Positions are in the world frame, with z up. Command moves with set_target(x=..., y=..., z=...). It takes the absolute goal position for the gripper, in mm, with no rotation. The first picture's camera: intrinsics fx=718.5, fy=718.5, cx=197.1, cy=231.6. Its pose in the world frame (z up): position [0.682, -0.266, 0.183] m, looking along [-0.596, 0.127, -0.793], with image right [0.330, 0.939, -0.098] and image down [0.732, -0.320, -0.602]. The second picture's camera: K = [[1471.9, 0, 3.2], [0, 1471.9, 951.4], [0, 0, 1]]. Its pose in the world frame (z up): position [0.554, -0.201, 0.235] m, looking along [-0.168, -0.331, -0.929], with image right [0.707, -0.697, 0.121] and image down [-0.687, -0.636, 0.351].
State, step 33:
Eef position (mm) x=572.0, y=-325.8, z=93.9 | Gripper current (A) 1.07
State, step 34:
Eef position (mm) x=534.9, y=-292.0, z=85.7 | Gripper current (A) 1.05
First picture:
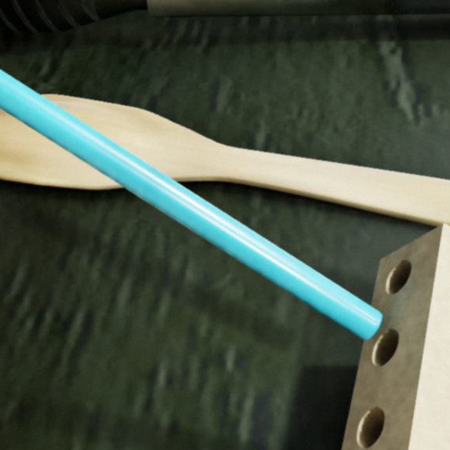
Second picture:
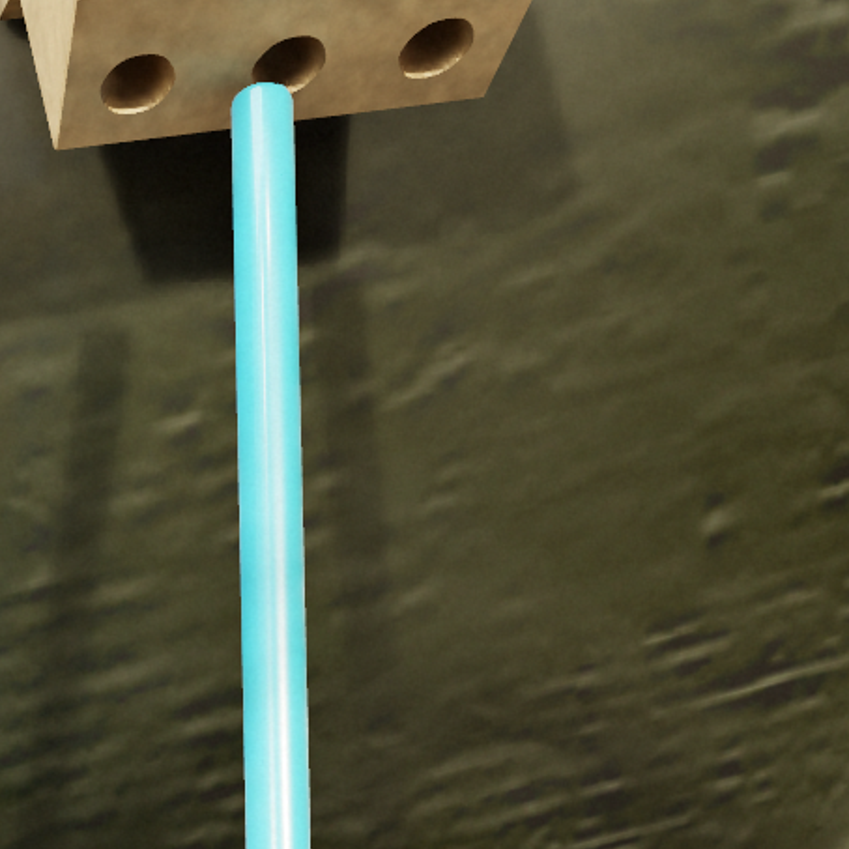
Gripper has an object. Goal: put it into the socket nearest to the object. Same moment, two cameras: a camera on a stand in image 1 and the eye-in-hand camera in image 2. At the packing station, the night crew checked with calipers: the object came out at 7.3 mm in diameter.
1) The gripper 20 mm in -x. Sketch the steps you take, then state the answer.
Now at x=534.9, y=-292.0, z=85.7
Move by x=-20.0, y=0.0, z=0.0
x: 534.9 - 20.0 = 514.9
y: -292.0 + 0.0 = -292.0
z: 85.7 + 0.0 = 85.7
Final answer: set_target(x=514.9, y=-292.0, z=85.7)

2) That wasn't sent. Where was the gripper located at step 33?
x=572.0, y=-325.8, z=93.9
